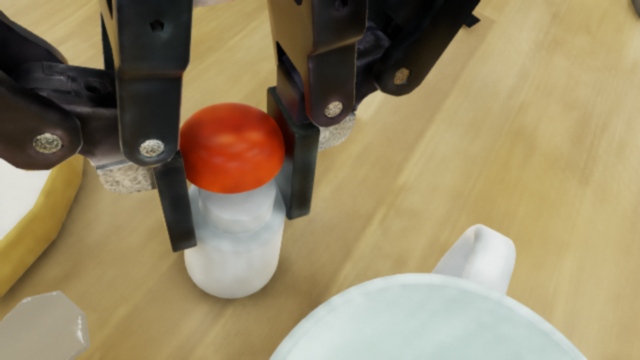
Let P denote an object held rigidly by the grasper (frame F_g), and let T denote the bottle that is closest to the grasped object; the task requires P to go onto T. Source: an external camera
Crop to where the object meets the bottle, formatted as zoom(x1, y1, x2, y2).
zoom(130, 90, 300, 260)
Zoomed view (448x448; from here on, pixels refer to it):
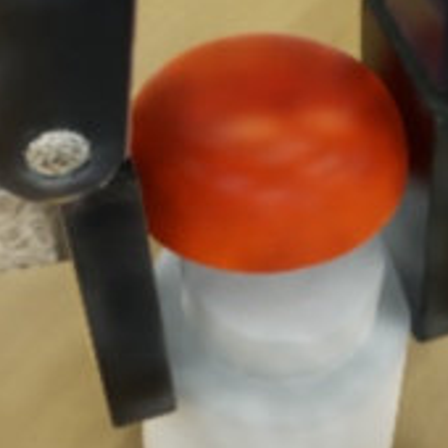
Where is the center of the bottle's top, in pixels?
[284, 249]
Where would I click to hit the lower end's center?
[267, 173]
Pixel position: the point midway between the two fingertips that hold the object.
[278, 316]
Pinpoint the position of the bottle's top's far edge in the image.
[289, 165]
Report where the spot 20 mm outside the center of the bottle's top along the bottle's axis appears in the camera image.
[293, 140]
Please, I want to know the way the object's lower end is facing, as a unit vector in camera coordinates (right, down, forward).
[-0.09, 0.69, 0.72]
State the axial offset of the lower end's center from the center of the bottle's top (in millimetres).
5.7 mm
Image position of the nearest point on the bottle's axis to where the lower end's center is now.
[286, 221]
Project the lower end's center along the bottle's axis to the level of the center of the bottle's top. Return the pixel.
[265, 202]
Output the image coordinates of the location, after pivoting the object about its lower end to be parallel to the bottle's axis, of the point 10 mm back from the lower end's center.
[270, 116]
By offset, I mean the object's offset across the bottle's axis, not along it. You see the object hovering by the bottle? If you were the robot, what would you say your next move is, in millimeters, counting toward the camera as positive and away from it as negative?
+6.0 mm
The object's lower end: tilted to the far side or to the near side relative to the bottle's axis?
Near side
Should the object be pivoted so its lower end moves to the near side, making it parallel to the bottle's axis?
No
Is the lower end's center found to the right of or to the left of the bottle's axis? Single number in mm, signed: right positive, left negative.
-2.4
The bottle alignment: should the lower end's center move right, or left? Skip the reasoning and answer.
Right
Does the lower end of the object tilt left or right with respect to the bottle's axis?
Right
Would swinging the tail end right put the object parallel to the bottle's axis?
Yes
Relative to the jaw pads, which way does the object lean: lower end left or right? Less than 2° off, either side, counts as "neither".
neither
